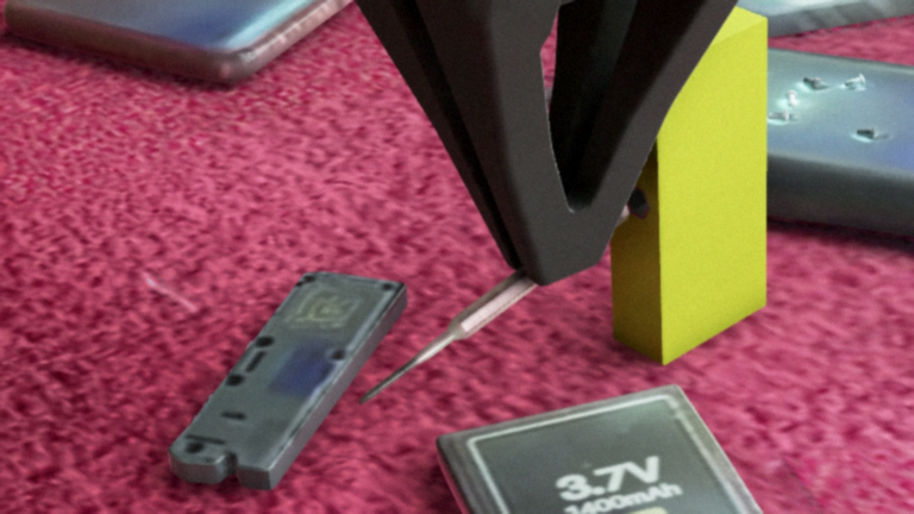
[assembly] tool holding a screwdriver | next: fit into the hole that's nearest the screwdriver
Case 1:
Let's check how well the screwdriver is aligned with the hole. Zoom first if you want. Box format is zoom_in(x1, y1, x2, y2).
zoom_in(480, 70, 690, 280)
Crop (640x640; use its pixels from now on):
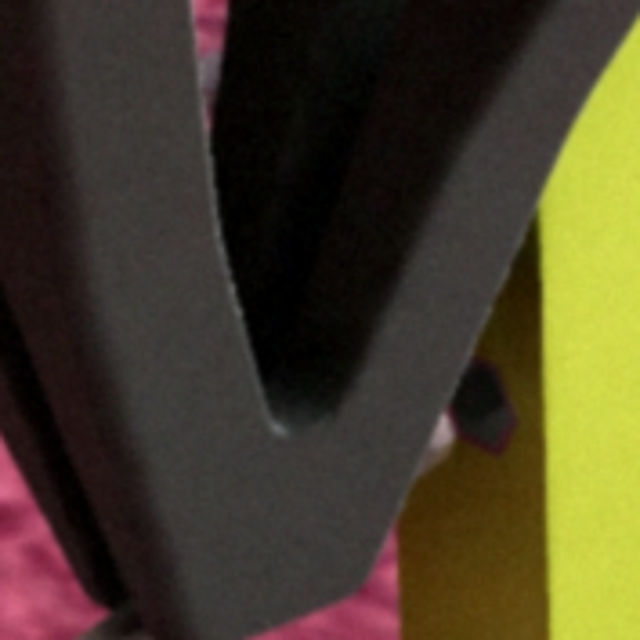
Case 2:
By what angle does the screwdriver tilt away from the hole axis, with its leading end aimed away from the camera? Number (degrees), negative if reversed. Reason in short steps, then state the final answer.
If it were straight, the screwdriver would be seen about 53° from end-on
It's seen about 66° from end-on
Its tail end leans 66 - 53 = 13° further from the camera, so its leading end points nearer to the camera
Answer: -13
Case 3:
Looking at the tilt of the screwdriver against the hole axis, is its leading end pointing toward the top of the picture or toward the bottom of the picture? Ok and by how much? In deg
up, 8°
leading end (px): (436, 418)
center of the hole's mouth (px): (476, 401)
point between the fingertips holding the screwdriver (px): (226, 601)
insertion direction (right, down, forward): [0.75, -0.39, 0.54]
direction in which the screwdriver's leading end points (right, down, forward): [0.76, -0.55, 0.35]
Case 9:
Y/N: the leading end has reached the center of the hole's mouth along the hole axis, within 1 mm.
no
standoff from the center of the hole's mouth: 3.3 mm
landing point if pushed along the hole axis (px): (475, 397)
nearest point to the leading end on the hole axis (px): (437, 422)
